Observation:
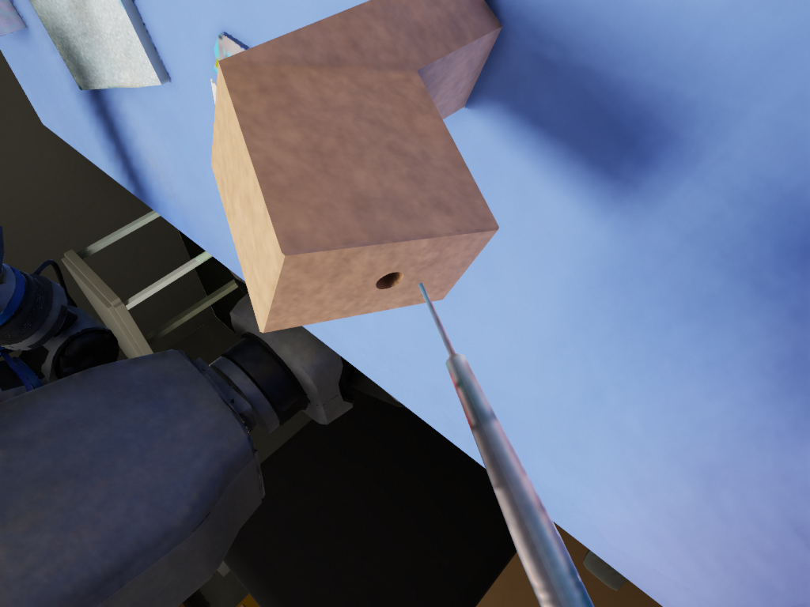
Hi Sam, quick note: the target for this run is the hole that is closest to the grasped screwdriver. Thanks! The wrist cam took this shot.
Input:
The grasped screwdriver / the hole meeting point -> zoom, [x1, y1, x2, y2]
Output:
[340, 220, 520, 400]
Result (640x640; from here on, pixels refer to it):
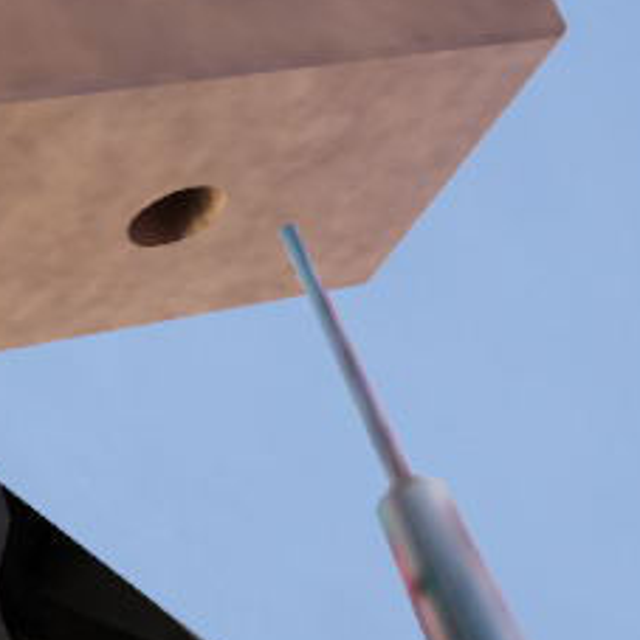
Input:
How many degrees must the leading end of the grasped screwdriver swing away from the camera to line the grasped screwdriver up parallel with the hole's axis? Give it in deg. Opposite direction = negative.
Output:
0
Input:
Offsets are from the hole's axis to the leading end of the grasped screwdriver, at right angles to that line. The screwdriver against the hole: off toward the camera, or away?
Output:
away
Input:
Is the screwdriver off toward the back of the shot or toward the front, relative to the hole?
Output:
Toward the back
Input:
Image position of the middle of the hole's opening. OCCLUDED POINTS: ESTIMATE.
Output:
(176, 217)
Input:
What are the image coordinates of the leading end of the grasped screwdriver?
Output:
(286, 228)
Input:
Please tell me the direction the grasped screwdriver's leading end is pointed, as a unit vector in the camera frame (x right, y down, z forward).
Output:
[-0.37, -0.85, 0.38]
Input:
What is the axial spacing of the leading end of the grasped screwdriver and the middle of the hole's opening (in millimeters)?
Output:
2.1 mm
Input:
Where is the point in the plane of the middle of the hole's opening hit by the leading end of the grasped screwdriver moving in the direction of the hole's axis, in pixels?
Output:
(274, 201)
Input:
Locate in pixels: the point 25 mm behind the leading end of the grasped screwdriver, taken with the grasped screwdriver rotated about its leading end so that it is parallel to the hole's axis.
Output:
(443, 586)
